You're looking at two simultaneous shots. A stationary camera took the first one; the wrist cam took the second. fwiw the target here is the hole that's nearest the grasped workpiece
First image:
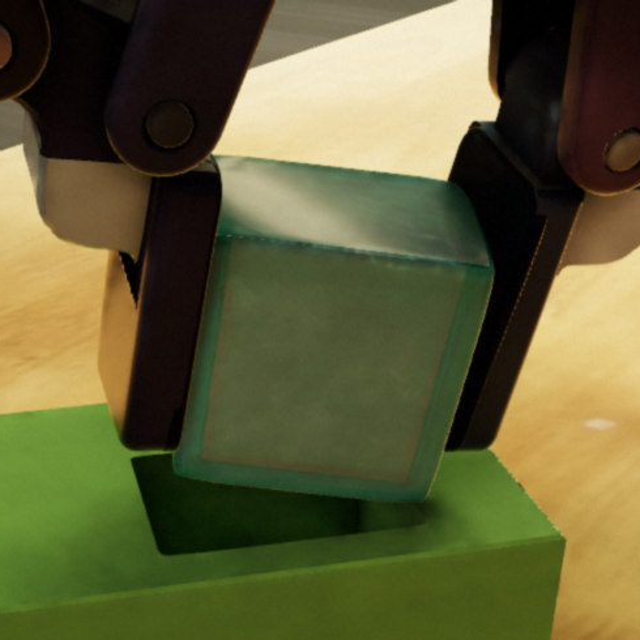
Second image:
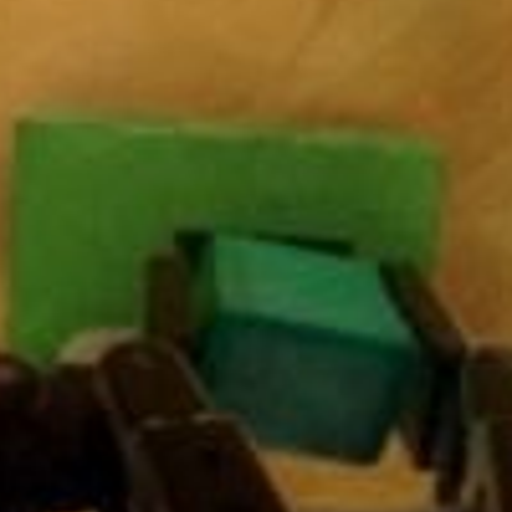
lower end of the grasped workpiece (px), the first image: (292, 438)
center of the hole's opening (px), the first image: (270, 489)
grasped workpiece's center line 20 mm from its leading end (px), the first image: (320, 308)
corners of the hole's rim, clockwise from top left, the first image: (128, 457), (363, 429), (428, 524), (161, 558)
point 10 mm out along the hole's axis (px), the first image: (271, 424)
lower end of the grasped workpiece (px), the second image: (276, 305)
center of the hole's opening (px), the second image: (258, 301)
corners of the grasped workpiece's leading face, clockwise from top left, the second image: (208, 225), (378, 263), (338, 378), (175, 345)
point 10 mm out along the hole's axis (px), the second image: (258, 316)
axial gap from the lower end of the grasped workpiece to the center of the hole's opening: 6.8 mm
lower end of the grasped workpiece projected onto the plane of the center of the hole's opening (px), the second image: (275, 296)
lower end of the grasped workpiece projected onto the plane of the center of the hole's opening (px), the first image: (291, 481)
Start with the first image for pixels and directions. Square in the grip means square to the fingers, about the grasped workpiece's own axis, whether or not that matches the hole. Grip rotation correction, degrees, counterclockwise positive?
+11°
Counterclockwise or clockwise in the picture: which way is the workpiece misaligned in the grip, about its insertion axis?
clockwise
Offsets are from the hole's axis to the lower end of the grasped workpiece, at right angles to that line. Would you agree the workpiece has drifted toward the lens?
No
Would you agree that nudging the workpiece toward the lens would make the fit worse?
No
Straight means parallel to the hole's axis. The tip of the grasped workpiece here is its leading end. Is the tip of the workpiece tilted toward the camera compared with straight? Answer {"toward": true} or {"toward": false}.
{"toward": false}
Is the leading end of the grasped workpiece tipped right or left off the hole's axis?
left
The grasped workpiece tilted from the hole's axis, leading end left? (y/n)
yes
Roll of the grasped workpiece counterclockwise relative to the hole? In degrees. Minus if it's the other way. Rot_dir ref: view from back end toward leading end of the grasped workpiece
-10
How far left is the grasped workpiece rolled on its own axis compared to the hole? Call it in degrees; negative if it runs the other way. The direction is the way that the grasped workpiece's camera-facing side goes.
10
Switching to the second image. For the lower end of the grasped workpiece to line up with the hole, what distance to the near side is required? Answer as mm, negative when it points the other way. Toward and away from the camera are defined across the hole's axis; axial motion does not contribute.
-1.0
